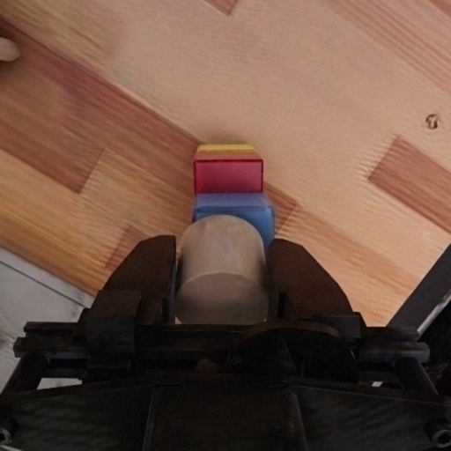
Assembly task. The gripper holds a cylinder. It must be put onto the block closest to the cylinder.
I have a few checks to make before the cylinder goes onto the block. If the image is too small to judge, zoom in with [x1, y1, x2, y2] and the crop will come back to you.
[100, 170, 280, 350]
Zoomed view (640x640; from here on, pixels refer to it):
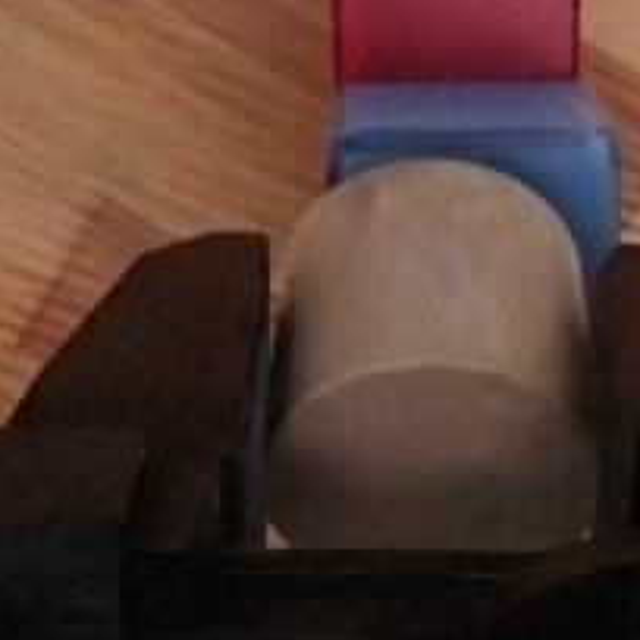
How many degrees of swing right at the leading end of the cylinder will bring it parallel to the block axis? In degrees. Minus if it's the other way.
-4
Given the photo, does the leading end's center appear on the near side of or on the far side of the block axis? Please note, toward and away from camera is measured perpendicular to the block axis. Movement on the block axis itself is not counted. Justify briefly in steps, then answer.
Leading end at (431, 277), block at (474, 273)
Gap along the axis ≈ 6.1 mm
Pushed straight on, it lands at (430, 259)
Its miss has a component of 19.0 px to the near side
Scale that way ≈ 9.3 px/mm
Offset = 19.0 / 9.3 = 2.0 mm
Answer: Near side
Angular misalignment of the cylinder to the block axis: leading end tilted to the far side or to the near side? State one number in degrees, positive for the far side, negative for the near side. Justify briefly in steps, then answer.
Leading end at (431, 277)
20 mm back along its center line: (431, 418)
If it were straight, that would be at (436, 347)
The difference has a component of 76.4 px to the far side
At about 10.64 px/mm, that's 76.4 / 10.64 = 7.2 mm
Its rear end leans asin(7.2 / 20) = 21° that way, so its leading end points to the near side
Answer: -21
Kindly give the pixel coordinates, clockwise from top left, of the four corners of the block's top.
(323, 136), (623, 132), (617, 402), (330, 407)
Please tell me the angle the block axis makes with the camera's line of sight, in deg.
18 degrees
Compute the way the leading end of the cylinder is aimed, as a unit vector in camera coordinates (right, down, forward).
[-0.01, -0.59, 0.81]
